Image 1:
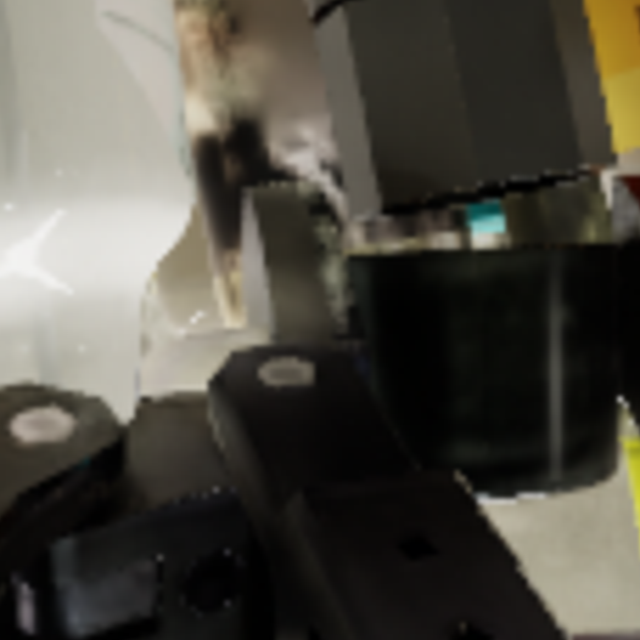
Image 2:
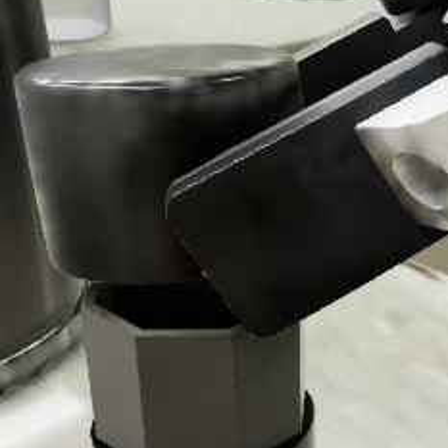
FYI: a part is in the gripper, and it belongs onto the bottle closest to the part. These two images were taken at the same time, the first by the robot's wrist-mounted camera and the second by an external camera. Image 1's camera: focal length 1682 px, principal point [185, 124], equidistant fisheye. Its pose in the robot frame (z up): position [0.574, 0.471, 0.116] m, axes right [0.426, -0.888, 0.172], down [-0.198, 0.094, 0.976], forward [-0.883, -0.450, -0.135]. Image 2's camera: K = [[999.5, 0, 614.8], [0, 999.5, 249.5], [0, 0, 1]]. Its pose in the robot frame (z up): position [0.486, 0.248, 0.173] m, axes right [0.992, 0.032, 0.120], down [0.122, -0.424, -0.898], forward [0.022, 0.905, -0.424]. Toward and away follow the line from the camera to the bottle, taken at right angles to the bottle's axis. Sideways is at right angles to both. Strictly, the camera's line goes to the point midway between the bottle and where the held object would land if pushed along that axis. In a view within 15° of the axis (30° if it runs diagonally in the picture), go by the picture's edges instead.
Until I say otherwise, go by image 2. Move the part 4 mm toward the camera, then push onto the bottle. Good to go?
Not yet. Swing the part's rear end 4° right and 7° toward the camera, pivoting on its leading end. Then make that move, and guide it straight on.

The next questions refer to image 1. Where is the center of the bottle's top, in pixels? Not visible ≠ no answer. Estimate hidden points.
[484, 194]

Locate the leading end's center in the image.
[458, 247]

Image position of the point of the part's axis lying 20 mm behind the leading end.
[465, 440]

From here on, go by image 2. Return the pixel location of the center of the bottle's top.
[198, 284]

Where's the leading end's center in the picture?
[191, 240]

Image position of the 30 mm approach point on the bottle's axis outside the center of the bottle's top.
[184, 68]

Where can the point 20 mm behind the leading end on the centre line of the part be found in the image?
[168, 94]

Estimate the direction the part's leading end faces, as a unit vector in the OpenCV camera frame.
[0.00, 0.94, 0.34]

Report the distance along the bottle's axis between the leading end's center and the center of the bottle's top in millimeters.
5 mm

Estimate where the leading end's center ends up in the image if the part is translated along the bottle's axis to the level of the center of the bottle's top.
[193, 272]

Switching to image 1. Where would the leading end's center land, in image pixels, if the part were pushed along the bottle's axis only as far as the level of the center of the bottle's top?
[449, 200]
